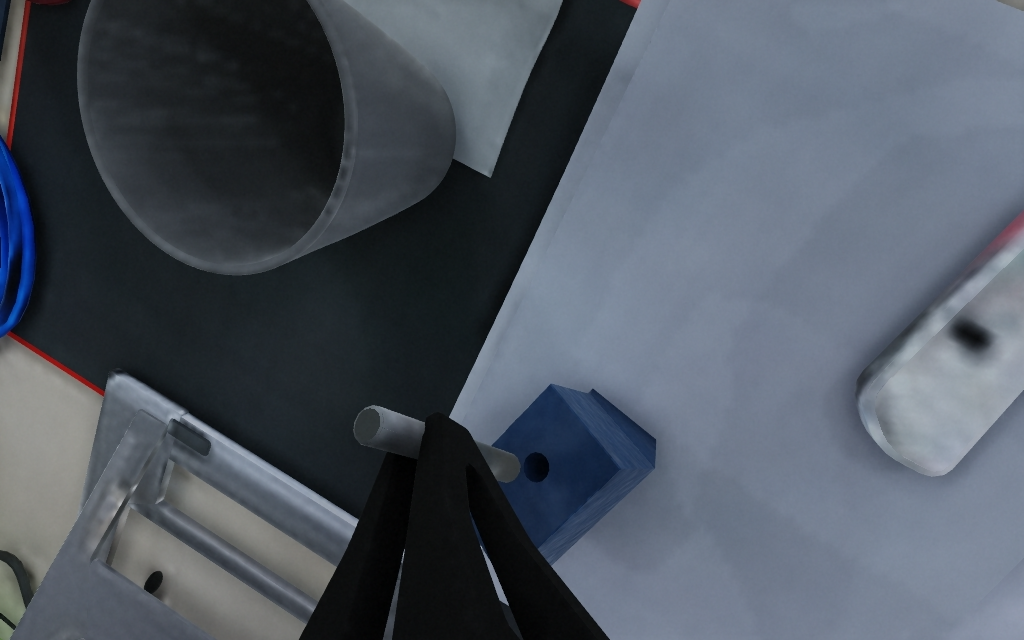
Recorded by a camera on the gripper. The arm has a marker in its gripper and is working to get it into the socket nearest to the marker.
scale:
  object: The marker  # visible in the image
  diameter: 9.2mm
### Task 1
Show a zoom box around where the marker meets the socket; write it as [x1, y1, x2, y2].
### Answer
[470, 410, 590, 530]
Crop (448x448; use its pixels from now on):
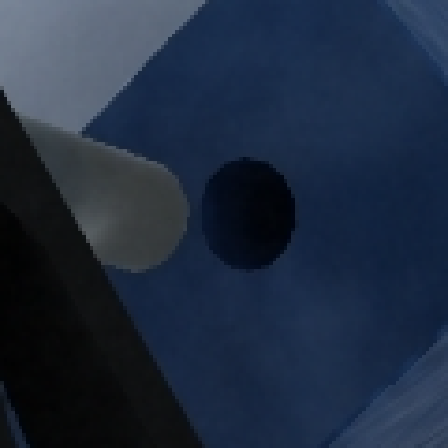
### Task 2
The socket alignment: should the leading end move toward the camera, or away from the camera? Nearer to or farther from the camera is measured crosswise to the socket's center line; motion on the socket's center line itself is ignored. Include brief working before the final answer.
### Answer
Leading end at x=144, y=216, socket at x=247, y=213
Gap along the axis ≈ 20.9 mm
Pushed straight in, it lands at x=261, y=216
Its miss has a component of 14.2 px toward the camera
Scale that way ≈ 9.55 px/mm
Offset = 14.2 / 9.55 = 1.5 mm
Answer: away
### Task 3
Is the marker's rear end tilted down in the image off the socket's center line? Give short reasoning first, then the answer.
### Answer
Leading end at x=144, y=216
10 mm back along its center line: x=84, y=198
If it were straight, that would be at x=79, y=216
The difference has a component of 18.5 px up in the image
At about 12.89 px/mm, that's 18.5 / 12.89 = 1.4 mm
Its rear end leans asin(1.4 / 10) = 8° that way, so its leading end points down in the image
Answer: no
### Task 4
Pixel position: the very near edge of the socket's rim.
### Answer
x=296, y=213
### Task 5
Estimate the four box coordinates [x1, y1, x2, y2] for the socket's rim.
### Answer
[200, 158, 295, 269]
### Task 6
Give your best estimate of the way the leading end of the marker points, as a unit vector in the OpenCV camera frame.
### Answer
[0.47, 0.36, 0.80]
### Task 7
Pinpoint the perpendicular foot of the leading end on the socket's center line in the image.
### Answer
x=129, y=213
